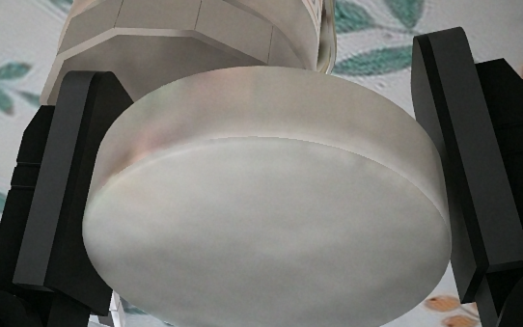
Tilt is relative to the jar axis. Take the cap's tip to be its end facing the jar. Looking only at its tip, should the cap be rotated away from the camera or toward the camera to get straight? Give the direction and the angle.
Toward the camera, 3°
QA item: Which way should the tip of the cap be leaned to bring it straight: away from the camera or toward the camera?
The tip should be leaned 3° toward the camera.
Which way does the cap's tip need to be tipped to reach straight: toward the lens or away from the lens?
Toward the lens, by 3°.
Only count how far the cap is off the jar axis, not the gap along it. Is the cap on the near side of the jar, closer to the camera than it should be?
Yes
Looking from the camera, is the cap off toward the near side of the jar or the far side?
Near side
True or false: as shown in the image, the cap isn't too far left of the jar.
True
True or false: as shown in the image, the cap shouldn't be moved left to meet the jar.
False
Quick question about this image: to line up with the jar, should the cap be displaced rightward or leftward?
It should be displaced leftward.
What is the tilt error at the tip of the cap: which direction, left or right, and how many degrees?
Left, 3°
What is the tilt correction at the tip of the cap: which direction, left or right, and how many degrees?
Right, 3°
